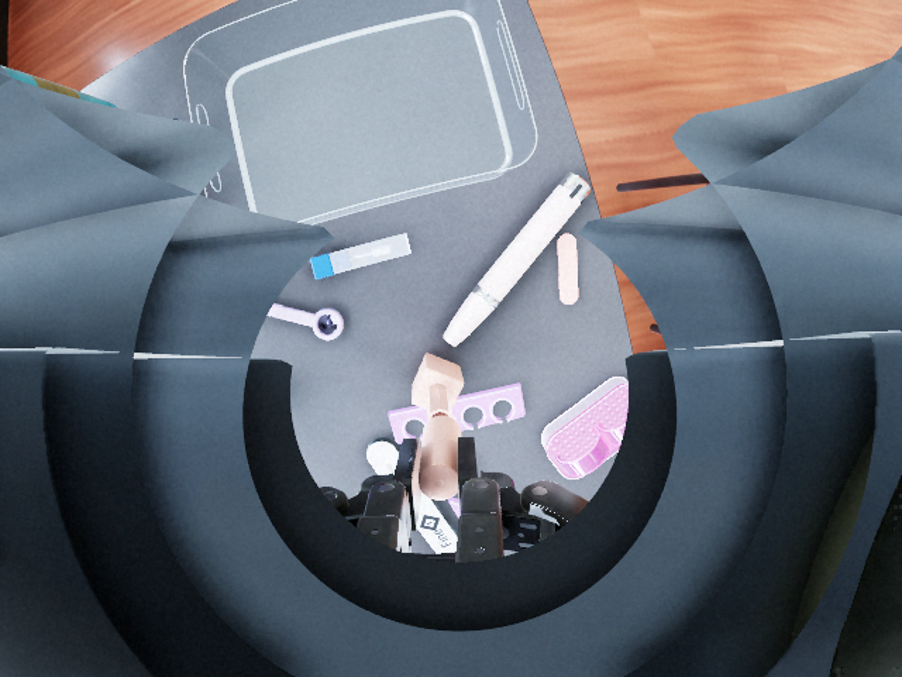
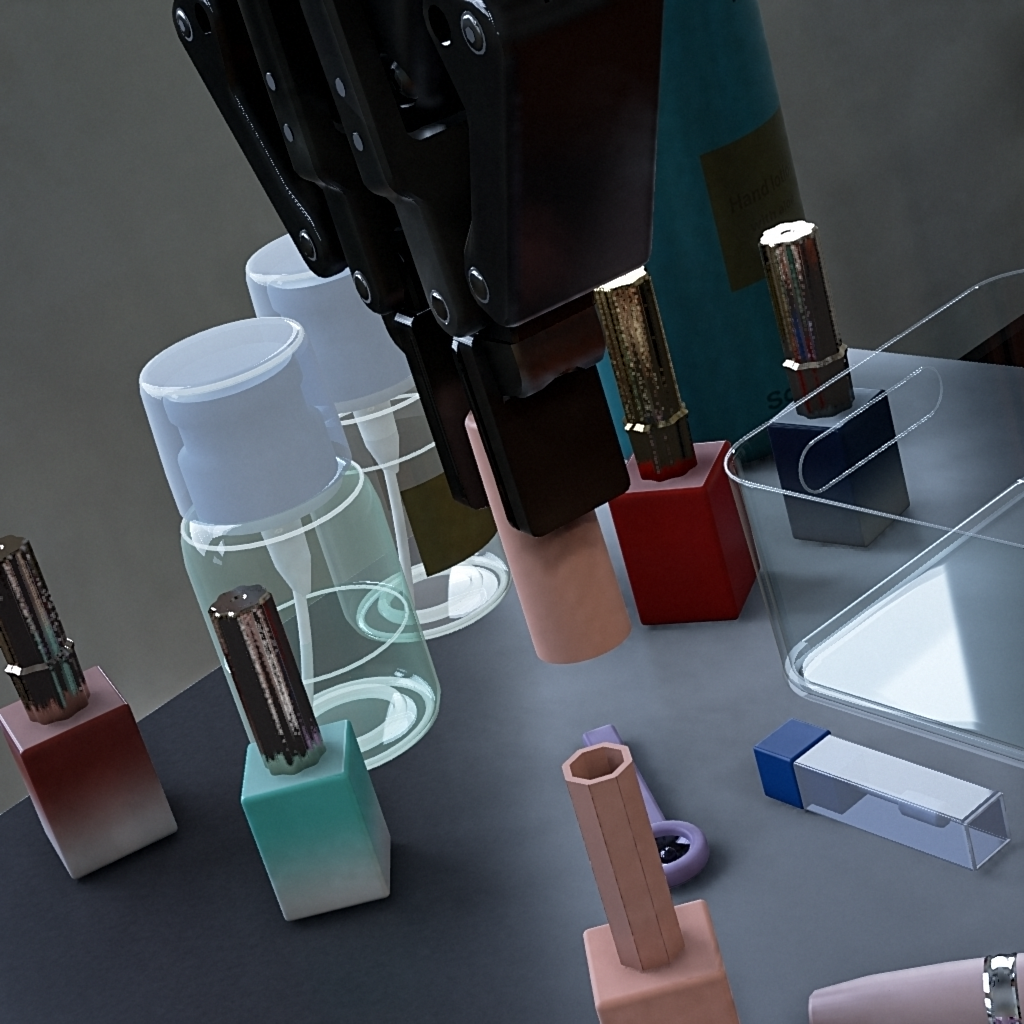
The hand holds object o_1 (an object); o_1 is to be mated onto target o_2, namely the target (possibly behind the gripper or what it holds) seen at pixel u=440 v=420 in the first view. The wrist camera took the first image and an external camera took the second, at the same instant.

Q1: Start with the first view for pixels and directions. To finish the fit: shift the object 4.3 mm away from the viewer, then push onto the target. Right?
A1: No. Tilt the object's back end 4° to the right, pivoting on its leading end. Then make that move, and push it straight on.
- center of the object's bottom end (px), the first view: (442, 432)
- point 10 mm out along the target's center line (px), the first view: (440, 428)
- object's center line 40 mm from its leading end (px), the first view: (439, 474)
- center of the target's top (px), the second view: (596, 763)
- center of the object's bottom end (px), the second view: (583, 638)
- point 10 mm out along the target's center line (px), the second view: (583, 718)
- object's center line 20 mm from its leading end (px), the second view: (553, 541)
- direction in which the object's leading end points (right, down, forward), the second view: [0.28, 0.89, 0.37]
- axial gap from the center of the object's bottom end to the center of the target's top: 25.1 mm
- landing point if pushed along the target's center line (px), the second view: (616, 752)
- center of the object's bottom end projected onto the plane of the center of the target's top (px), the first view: (440, 413)
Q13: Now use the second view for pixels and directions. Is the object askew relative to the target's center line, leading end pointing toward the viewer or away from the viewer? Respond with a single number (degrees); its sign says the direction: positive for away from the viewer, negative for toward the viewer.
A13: -3
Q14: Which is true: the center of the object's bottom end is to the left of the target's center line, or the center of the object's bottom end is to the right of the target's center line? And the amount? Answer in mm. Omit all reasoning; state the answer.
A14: right, 4.1 mm
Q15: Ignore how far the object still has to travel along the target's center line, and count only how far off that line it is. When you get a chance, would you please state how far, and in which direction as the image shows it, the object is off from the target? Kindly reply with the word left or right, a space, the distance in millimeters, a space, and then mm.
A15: right 4.1 mm
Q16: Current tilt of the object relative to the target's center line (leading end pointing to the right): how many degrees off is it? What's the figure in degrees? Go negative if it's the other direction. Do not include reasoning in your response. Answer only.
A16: 1
